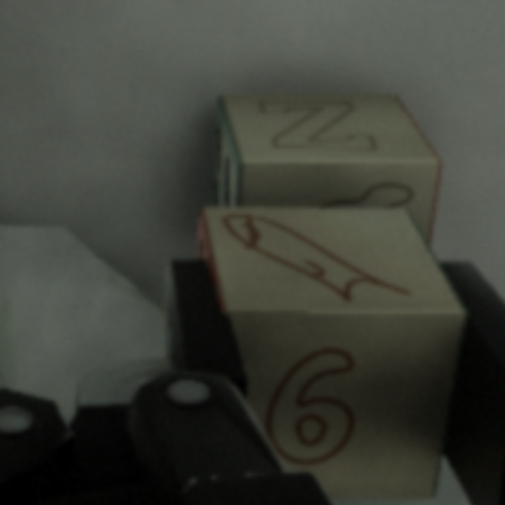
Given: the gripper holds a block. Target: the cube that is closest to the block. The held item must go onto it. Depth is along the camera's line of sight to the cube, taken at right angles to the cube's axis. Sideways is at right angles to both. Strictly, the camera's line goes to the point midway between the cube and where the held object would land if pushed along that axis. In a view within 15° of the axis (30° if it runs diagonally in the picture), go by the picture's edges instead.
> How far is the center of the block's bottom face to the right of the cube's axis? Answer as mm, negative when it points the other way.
-7.6
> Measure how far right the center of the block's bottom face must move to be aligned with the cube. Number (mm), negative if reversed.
7.6
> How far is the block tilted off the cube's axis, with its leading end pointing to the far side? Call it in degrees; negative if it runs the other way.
0
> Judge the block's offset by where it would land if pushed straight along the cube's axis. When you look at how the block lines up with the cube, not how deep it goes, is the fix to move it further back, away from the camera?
No
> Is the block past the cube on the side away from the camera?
Yes
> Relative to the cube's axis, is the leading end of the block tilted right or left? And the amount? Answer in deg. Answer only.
0°
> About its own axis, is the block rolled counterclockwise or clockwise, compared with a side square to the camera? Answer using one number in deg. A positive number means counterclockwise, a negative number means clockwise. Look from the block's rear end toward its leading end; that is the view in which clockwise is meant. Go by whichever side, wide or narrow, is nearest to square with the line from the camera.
-20
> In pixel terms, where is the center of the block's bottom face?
(294, 293)
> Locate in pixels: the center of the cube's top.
(331, 248)
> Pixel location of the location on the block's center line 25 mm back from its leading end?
(326, 389)
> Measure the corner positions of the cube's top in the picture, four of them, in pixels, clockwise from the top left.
(238, 160), (444, 160), (419, 330), (227, 329)
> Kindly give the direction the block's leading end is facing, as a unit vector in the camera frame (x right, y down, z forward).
[0.03, -0.44, 0.90]
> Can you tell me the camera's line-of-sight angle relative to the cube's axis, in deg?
30°
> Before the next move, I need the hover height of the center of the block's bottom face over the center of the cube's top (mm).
7.0 mm
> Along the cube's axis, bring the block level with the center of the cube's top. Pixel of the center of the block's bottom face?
(287, 271)
